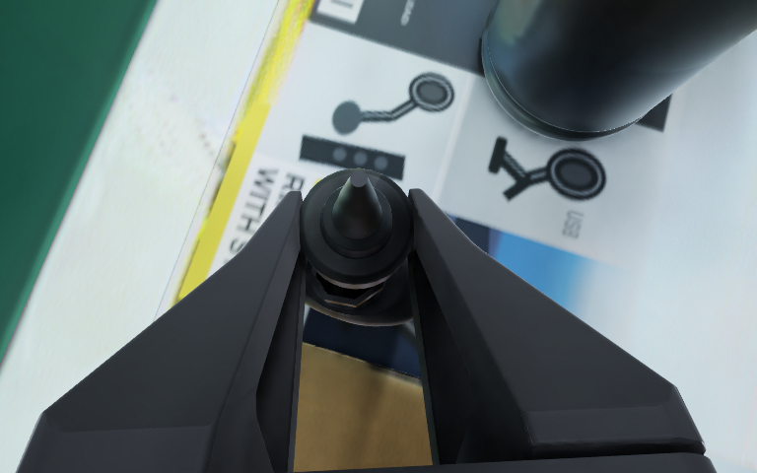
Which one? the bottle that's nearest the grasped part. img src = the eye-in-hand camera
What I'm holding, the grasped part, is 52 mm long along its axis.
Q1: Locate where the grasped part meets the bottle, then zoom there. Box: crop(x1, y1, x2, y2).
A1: crop(240, 130, 490, 380)
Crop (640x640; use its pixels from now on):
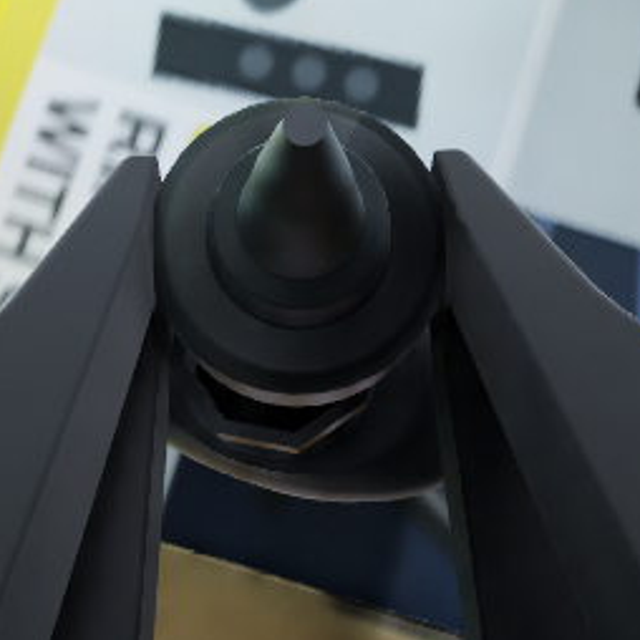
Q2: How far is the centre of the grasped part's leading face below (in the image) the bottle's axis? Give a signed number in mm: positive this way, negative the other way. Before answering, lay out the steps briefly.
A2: Lower end at (298, 271), bottle at (275, 341)
Gap along the axis ≈ 2.2 mm
Pushed straight on, it lands at (298, 274)
Its miss has a component of 66.4 px toward the top of the picture
Scale that way ≈ 10.15 px/mm
Offset = 66.4 / 10.15 = 6.5 mm
Final answer: -6.5
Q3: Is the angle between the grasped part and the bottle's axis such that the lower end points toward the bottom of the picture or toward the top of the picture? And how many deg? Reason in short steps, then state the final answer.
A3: Lower end at (298, 271)
50 mm back along its center line: (304, 134)
If it were straight, that would be at (294, 125)
The difference has a component of 8.5 px toward the bottom of the picture
At about 16.25 px/mm, that's 8.5 / 16.25 = 0.5 mm
Its back end leans asin(0.5 / 50) = 1° that way, so its lower end points toward the top of the picture
Final answer: 1° up
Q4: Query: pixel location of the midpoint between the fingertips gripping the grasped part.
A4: (296, 204)
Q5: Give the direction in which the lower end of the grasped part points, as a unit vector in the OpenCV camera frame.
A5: [-0.05, 0.16, 0.99]
